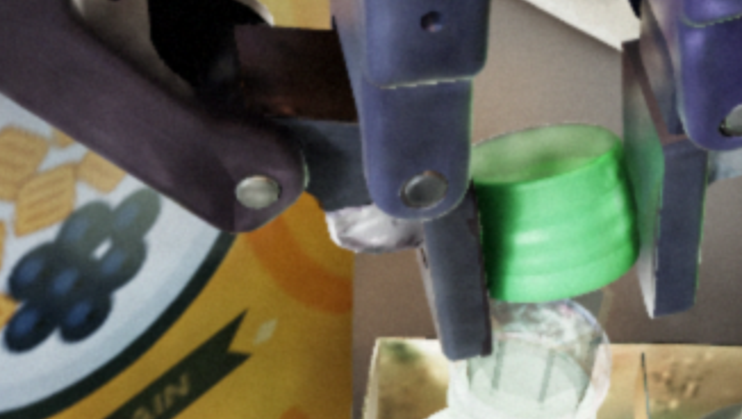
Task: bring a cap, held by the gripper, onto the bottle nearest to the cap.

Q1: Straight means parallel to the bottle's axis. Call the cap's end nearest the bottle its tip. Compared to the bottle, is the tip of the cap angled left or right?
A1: Right.
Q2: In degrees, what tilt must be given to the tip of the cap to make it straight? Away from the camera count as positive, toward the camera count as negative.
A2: +26.0°
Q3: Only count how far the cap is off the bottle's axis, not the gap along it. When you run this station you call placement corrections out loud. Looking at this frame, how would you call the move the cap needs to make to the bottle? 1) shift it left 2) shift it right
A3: 1
